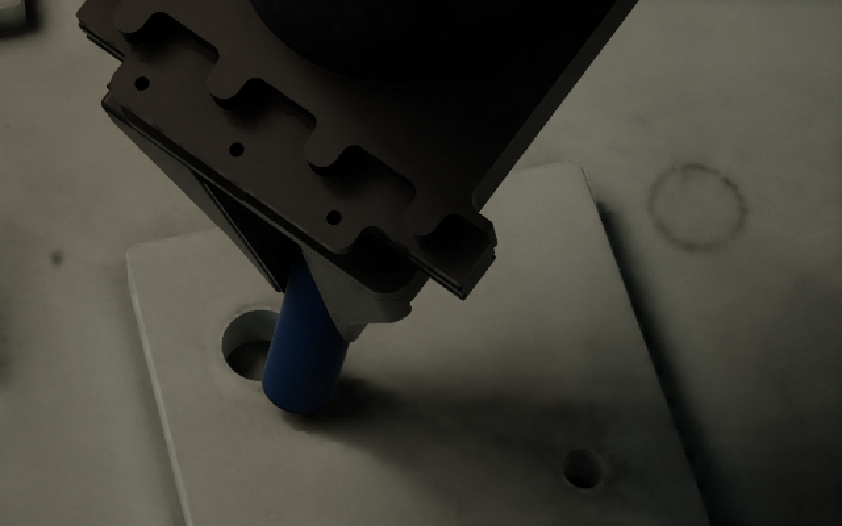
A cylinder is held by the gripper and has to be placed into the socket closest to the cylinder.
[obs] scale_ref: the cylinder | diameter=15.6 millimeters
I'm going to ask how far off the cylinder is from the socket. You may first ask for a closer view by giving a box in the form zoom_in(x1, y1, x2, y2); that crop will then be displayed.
zoom_in(190, 236, 480, 526)
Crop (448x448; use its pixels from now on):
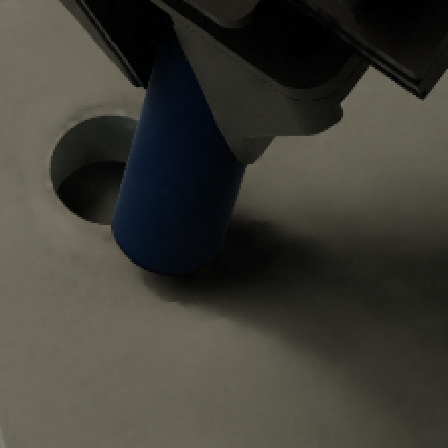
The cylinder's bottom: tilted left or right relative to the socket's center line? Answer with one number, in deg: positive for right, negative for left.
-7
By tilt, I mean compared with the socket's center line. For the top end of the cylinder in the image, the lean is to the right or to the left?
right
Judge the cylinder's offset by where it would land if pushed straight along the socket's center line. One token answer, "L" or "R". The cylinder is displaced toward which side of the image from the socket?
R
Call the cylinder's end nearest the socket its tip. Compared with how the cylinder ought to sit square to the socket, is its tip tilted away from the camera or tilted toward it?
Toward it
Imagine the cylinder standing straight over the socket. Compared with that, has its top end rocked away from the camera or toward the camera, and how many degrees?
Away from the camera, 9 degrees.
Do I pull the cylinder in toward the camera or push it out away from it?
Push it out away from the camera, 10.9 mm.
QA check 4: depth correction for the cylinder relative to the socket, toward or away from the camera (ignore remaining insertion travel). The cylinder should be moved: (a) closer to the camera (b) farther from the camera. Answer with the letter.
b
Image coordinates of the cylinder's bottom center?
(166, 230)
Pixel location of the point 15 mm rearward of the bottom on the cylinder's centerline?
(185, 166)
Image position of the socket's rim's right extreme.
(174, 172)
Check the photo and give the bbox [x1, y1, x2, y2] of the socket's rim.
[50, 115, 174, 223]
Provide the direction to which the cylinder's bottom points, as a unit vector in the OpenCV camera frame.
[-0.21, 0.61, 0.76]
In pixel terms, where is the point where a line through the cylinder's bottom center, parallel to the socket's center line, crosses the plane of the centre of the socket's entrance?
(166, 242)
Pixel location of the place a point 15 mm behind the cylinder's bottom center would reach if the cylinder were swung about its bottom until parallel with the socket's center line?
(170, 180)
